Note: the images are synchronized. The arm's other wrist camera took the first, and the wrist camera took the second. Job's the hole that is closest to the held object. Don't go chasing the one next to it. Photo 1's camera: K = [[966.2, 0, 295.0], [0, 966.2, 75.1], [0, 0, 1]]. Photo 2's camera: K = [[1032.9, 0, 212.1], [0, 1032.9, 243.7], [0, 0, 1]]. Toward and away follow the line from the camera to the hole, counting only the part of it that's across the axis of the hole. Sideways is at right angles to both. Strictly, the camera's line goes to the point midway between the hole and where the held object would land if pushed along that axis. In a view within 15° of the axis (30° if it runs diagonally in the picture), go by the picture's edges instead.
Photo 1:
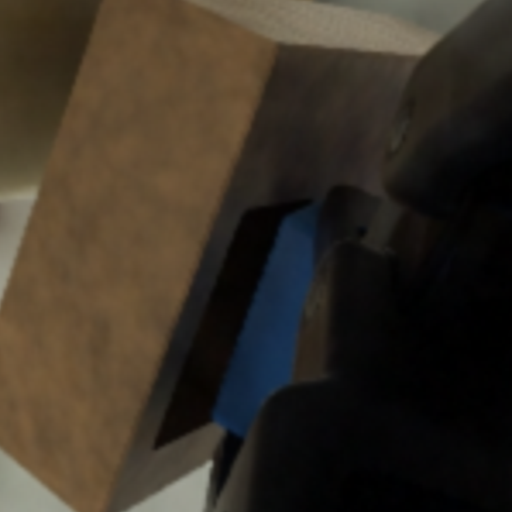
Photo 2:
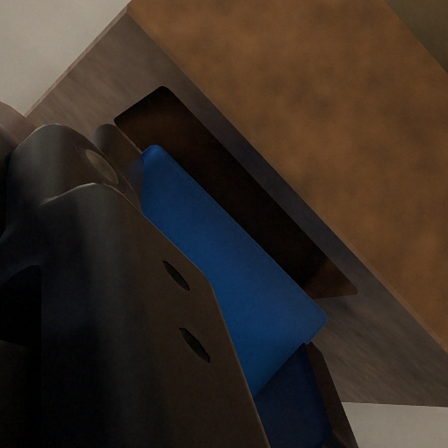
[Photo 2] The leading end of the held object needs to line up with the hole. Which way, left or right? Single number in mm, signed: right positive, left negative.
-3
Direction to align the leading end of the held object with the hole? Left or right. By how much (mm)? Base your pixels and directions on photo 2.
Left, 3 mm
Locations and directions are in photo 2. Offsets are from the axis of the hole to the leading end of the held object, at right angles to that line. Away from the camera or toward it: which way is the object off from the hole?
away
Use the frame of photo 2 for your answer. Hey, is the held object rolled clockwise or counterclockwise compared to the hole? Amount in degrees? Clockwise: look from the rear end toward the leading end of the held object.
Counterclockwise, 5 degrees
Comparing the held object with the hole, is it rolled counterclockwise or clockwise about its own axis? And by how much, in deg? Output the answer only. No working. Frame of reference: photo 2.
Counterclockwise, 5 degrees
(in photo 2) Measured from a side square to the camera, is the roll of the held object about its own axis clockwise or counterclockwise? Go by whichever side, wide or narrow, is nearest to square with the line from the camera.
Clockwise
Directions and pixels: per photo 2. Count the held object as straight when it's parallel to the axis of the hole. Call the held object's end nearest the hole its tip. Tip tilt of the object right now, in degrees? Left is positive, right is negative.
-2°
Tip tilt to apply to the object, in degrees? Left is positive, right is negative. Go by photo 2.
+2°
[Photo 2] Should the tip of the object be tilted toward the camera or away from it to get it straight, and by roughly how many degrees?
Away from the camera, 4°
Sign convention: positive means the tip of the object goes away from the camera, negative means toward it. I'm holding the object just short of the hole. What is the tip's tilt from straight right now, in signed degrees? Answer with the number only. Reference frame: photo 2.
-4
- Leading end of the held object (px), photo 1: (270, 302)
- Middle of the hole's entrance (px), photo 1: (237, 319)
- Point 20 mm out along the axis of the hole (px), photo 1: (354, 395)
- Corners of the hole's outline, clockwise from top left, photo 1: (242, 210), (317, 195), (232, 411), (149, 455)
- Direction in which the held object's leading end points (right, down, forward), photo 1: [-0.83, -0.41, 0.38]
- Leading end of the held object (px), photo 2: (227, 236)
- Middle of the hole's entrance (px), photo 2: (231, 203)
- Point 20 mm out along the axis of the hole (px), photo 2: (135, 311)
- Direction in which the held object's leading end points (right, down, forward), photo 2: [0.66, -0.70, 0.28]
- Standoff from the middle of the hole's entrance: 2 mm
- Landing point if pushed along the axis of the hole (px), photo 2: (238, 224)
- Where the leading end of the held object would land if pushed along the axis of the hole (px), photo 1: (258, 294)
